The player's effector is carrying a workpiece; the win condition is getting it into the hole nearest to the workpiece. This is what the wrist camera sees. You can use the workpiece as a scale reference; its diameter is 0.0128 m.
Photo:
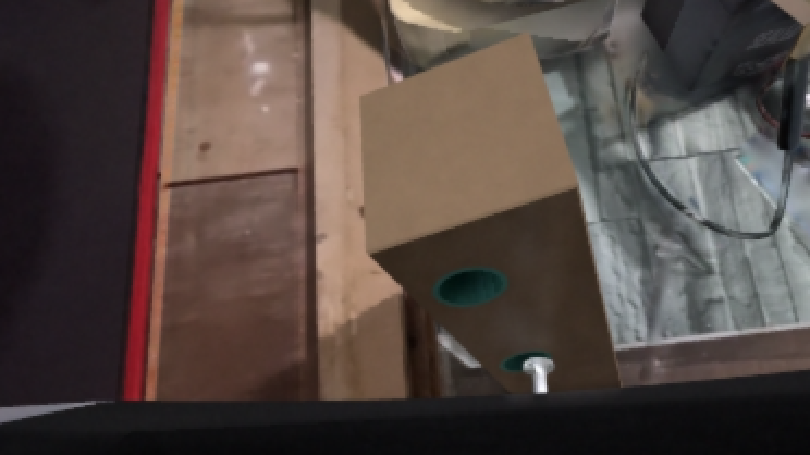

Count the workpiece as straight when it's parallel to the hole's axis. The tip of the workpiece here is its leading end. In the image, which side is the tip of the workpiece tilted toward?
Right
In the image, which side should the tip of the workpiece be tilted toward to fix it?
Left
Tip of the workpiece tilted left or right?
Right
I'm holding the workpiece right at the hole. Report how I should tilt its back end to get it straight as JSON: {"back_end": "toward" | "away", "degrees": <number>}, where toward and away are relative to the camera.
{"back_end": "away", "degrees": 7.8}
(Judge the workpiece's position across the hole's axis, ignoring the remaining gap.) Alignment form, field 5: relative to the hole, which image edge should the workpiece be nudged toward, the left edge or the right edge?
Left edge
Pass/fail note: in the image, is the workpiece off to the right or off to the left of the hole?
Off to the right
